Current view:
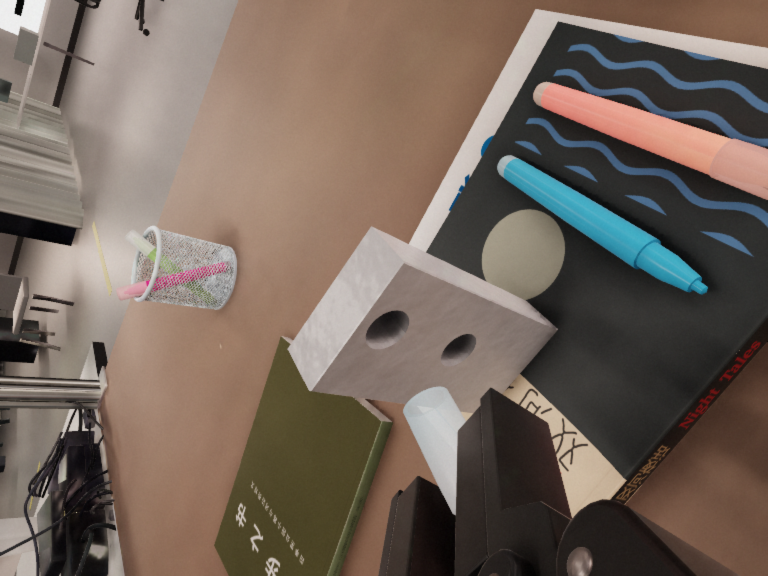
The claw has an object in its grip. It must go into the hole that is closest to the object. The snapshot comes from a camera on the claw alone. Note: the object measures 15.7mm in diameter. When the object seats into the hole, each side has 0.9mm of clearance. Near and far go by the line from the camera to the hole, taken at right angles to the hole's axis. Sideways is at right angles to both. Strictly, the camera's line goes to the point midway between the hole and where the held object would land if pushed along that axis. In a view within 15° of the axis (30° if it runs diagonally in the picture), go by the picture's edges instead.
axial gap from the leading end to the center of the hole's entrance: 3.17 cm
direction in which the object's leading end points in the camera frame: [-0.39, -0.68, 0.63]
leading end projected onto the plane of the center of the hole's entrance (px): (378, 336)
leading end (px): (425, 402)
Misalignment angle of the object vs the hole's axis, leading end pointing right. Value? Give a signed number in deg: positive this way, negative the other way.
7
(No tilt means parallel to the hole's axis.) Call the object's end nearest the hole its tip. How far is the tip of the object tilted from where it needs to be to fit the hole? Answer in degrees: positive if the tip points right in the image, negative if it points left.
+7°
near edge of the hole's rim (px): (378, 317)
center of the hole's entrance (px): (387, 330)
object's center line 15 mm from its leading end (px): (448, 444)
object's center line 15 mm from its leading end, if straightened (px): (453, 440)
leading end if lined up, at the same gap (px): (436, 394)
